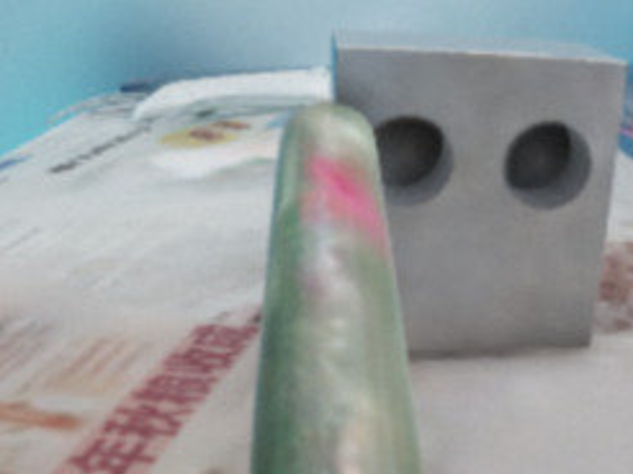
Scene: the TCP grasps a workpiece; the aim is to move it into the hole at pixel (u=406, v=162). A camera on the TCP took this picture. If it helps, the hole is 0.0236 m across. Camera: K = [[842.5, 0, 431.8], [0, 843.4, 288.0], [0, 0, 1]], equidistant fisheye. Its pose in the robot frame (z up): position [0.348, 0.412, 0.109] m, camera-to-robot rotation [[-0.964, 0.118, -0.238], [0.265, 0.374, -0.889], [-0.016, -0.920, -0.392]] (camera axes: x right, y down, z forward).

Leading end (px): (327,146)
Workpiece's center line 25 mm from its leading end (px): (328,193)
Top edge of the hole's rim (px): (406,115)
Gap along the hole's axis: 15.4 mm
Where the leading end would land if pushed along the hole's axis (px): (326,132)
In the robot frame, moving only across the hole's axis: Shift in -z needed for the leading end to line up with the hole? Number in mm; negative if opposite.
8.8
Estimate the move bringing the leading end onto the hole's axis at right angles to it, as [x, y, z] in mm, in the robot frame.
[-19.5, 2.6, -8.8]
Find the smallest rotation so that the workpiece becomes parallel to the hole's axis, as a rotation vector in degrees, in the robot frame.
[9, -1, 1]
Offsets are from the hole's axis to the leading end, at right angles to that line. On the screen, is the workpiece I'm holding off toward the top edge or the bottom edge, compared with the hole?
top
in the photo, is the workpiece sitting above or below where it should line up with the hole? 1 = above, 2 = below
1
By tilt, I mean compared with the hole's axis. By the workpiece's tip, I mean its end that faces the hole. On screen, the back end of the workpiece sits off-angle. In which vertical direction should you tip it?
Up
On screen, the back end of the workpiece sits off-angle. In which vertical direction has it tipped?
Down
